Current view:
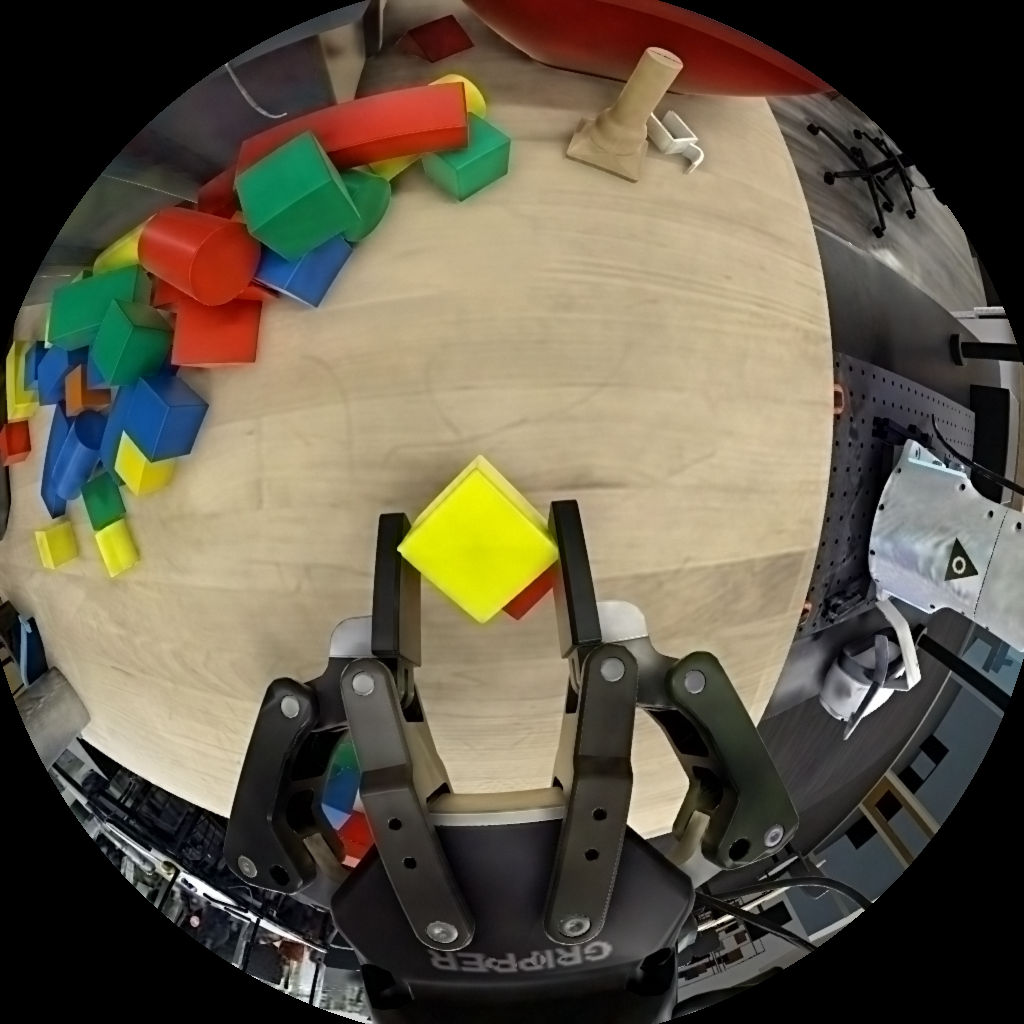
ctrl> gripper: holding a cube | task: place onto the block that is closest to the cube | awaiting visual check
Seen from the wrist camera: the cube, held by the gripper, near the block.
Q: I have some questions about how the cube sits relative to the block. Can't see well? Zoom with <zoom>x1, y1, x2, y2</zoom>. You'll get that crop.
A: <zoom>240, 310, 650, 720</zoom>
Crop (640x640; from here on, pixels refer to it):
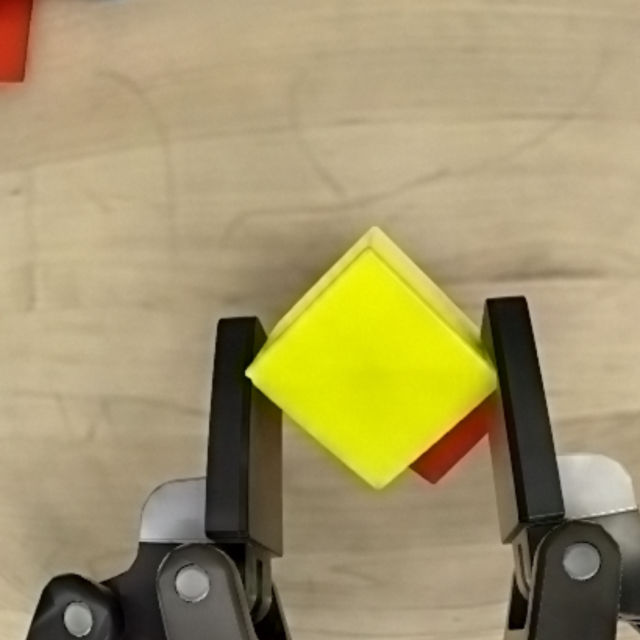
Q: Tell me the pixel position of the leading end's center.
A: (377, 326)
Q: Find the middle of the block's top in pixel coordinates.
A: (428, 408)
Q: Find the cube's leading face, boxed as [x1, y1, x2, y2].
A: [276, 223, 479, 419]
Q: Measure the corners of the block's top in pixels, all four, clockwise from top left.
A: (421, 317), (521, 401), (434, 487), (334, 413)
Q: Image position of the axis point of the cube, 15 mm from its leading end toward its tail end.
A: (375, 350)
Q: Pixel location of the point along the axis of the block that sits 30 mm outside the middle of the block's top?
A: (440, 478)
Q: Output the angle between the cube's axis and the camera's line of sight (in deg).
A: 16
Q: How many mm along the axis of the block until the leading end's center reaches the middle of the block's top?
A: 5.2 mm
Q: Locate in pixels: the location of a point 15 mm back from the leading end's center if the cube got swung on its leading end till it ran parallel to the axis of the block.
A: (376, 350)
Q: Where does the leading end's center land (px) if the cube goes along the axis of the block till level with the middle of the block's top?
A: (378, 319)
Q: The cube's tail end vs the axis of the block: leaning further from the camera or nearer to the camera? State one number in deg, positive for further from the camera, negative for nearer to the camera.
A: 0
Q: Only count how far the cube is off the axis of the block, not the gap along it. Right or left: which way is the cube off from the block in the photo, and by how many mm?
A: Left, 9.2 mm
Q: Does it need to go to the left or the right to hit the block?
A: right
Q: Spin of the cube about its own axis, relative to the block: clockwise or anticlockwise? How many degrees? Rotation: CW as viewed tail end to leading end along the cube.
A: 4 degrees clockwise
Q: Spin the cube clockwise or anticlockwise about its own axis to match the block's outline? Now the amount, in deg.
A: 4 degrees anticlockwise
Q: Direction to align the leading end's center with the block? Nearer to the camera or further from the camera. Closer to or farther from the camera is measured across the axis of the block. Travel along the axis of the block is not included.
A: Further
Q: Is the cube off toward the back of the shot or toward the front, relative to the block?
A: Toward the front
